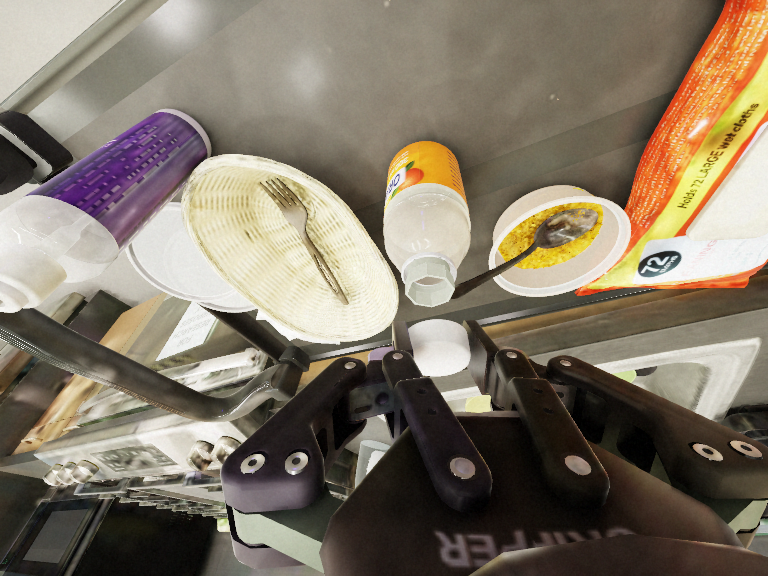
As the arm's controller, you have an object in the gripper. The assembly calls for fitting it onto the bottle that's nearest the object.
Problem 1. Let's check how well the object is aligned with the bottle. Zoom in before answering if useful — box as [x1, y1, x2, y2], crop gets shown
[370, 230, 530, 390]
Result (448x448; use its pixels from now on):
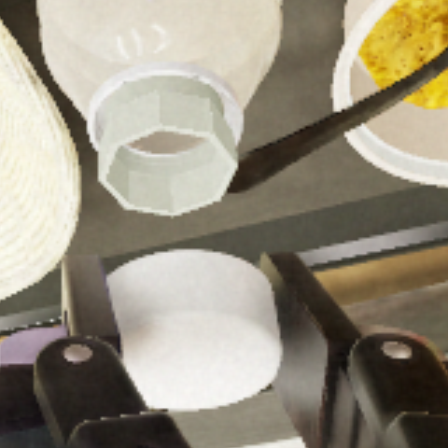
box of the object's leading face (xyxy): [93, 249, 273, 349]

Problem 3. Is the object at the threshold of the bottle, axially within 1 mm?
no

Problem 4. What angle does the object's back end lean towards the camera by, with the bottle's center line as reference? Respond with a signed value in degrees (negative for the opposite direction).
0
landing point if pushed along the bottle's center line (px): [173, 190]
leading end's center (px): [182, 303]

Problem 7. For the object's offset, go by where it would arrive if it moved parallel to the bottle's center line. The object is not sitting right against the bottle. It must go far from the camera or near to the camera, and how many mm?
Near to the camera, by 5.6 mm.

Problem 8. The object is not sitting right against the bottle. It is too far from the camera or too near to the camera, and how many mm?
Too far from the camera, by 5.6 mm.
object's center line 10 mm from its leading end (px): [186, 349]
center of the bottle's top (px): [167, 173]
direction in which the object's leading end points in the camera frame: [0.04, -0.73, 0.68]
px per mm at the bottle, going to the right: 4.8
